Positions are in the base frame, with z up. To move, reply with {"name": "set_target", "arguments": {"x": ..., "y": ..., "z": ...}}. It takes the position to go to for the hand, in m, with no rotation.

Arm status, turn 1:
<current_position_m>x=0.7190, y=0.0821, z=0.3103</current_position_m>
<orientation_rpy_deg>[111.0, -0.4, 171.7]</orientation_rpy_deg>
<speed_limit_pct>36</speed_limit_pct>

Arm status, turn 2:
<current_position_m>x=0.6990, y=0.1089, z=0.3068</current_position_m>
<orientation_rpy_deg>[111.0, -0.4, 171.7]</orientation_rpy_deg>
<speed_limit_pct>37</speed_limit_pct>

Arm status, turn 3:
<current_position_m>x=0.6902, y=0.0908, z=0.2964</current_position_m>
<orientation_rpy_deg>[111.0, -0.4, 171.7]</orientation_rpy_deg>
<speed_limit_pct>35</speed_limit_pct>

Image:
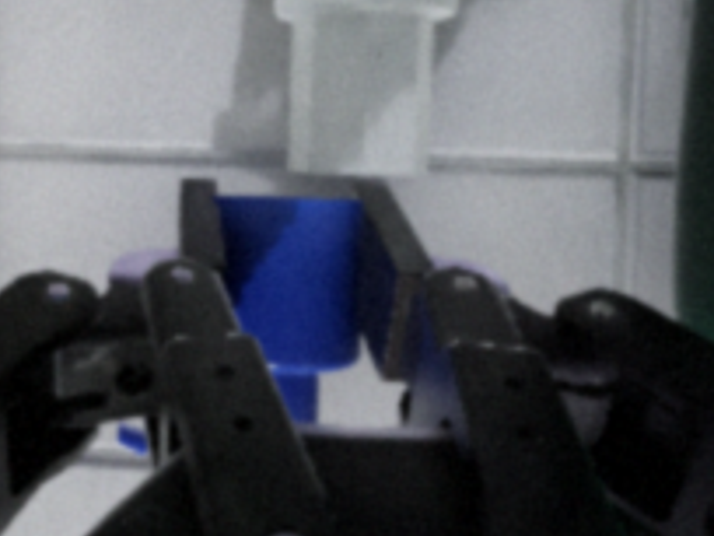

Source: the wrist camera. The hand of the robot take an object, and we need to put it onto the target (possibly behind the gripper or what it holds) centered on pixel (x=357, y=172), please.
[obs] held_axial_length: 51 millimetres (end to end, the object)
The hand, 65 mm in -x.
{"name": "set_target", "arguments": {"x": 0.6252, "y": 0.0908, "z": 0.2964}}

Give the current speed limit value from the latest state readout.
35%

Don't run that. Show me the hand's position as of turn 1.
x=0.7190, y=0.0821, z=0.3103
